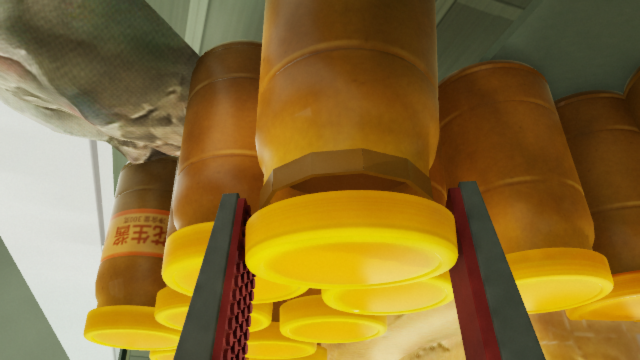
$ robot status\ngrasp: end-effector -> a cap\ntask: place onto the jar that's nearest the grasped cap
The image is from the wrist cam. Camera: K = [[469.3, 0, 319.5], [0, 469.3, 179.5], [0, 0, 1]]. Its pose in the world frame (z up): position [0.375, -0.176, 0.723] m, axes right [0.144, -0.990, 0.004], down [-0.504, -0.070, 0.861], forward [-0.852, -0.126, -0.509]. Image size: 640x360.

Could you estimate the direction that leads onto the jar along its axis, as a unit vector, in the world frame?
[0.00, 0.00, -1.00]
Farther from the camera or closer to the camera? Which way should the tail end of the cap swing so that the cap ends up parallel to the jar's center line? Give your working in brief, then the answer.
Leading end at (349, 231)
10 mm back along its center line: (350, 265)
If it were straight, that would be at (350, 264)
The difference has a component of 1.3 px farther from the camera
At about 1.27 px/mm, that's 1.3 / 1.27 = 1.0 mm
Its tail end leans asin(1.0 / 10) = 6° that way, so its leading end points closer to the camera
Answer: closer
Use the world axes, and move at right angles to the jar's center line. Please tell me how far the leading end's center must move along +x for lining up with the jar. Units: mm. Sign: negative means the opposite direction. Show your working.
Move right ≈ -0.7 mm, along [0.21, -0.98, 0.00]
Move farther from the camera ≈ 4.1 mm, along [-0.98, -0.21, 0.00]
x: -0.7 × 0.21 + 4.1 × -0.98 = -4.2 mm
Answer: -4.2
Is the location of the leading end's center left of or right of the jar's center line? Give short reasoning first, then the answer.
Leading end at (349, 231), jar at (346, 215)
Gap along the axis ≈ 6.9 mm
Pushed straight on, it lands at (348, 209)
Its miss has a component of 2.4 px right
Scale that way ≈ 3.35 px/mm
Offset = 2.4 / 3.35 = 0.7 mm
Answer: right
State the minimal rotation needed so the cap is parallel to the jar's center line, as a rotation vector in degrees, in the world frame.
[-1, 6, 0]
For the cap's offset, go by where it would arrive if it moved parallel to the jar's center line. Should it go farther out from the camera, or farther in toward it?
Farther out from the camera, 4.1 mm.
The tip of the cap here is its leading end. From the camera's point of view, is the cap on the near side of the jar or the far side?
The near side.
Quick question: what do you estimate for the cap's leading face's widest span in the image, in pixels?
209 px
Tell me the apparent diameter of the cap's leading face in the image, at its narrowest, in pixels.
68 px
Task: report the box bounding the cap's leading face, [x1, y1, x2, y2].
[246, 190, 454, 258]
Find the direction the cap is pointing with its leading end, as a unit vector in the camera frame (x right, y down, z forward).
[-0.01, -0.91, 0.42]
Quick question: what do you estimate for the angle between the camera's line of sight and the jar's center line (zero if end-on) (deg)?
64°
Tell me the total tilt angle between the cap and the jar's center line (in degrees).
6°
